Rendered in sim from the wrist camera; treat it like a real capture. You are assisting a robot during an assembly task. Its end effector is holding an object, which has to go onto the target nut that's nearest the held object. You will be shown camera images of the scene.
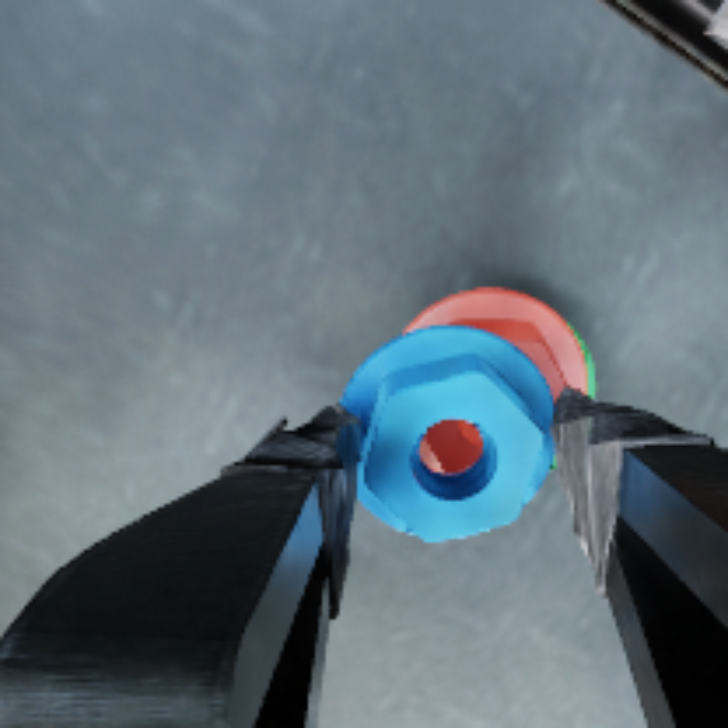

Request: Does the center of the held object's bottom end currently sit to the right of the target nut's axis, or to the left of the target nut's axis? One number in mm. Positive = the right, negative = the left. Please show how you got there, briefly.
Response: Leading end at (446,432), target nut at (496,412)
Gap along the axis ≈ 3.3 mm
Pushed straight on, it lands at (444,424)
Its miss has a component of 52.5 px to the left
Scale that way ≈ 6.37 px/mm
Offset = 52.5 / 6.37 = 8.2 mm
=> -8.2
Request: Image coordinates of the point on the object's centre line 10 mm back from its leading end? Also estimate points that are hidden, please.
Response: (452,453)
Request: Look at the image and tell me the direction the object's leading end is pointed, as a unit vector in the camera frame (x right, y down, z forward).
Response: [-0.06, -0.24, 0.97]
